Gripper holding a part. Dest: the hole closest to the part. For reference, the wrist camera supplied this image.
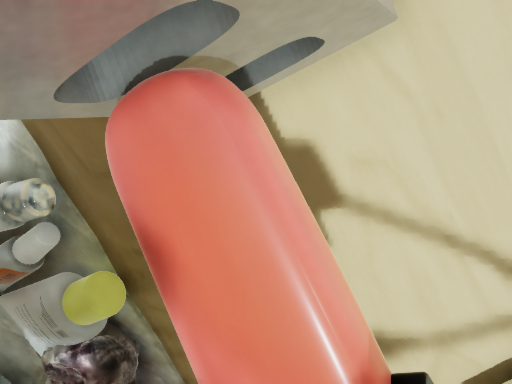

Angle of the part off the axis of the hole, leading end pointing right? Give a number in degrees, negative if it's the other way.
-5
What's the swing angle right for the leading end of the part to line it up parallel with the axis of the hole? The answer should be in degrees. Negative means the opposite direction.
5
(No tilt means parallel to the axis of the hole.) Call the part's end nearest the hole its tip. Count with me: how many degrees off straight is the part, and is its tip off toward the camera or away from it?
5 degrees, toward the camera.
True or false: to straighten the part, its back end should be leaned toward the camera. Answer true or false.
true
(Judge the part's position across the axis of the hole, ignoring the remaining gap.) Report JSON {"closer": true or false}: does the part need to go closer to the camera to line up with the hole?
{"closer": true}
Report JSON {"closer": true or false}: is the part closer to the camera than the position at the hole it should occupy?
{"closer": false}
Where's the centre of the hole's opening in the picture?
(143, 59)
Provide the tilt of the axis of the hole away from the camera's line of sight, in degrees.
69°
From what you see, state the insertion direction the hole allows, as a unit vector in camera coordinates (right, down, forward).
[-0.35, -0.94, 0.01]
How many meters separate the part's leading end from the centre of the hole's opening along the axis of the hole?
0.003 m
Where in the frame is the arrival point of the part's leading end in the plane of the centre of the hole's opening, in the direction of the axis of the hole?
(146, 66)
